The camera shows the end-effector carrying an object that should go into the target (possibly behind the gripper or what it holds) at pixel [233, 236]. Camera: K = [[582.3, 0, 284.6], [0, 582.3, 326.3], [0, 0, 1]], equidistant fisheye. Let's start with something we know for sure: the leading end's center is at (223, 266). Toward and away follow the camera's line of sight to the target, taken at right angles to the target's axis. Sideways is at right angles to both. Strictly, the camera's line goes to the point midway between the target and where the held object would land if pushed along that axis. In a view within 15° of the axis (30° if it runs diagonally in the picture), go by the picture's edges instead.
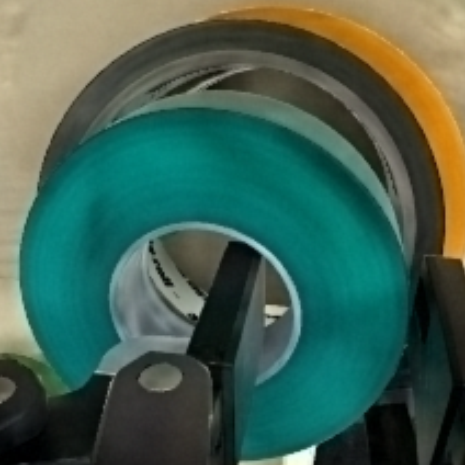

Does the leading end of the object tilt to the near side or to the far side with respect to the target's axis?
Near side
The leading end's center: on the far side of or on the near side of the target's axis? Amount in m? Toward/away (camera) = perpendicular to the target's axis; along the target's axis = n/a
Far side, 0.0037 m
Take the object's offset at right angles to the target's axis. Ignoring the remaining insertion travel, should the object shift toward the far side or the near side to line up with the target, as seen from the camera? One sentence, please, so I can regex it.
It should shift toward the near side.
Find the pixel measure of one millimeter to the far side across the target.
4.3
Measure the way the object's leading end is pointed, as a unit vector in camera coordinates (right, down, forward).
[0.09, -0.52, 0.85]
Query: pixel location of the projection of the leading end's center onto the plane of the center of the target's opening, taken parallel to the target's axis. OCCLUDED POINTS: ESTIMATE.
(230, 252)
